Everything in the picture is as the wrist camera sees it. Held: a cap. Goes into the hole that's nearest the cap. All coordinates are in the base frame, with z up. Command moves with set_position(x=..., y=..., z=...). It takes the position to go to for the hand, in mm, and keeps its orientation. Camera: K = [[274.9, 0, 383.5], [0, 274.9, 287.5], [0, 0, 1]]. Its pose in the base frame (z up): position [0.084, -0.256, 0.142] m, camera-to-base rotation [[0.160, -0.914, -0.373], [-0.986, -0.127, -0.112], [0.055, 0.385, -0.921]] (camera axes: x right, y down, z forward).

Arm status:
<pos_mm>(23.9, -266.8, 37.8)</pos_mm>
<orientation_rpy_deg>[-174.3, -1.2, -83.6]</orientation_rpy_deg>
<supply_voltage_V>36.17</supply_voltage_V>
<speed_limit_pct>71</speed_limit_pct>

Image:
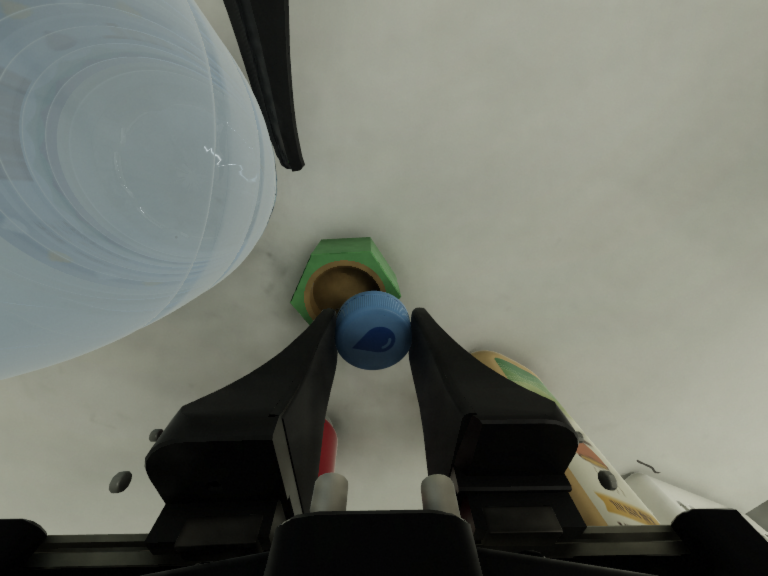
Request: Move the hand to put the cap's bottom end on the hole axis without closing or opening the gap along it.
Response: set_position(x=29.1, y=-253.8, z=37.8)
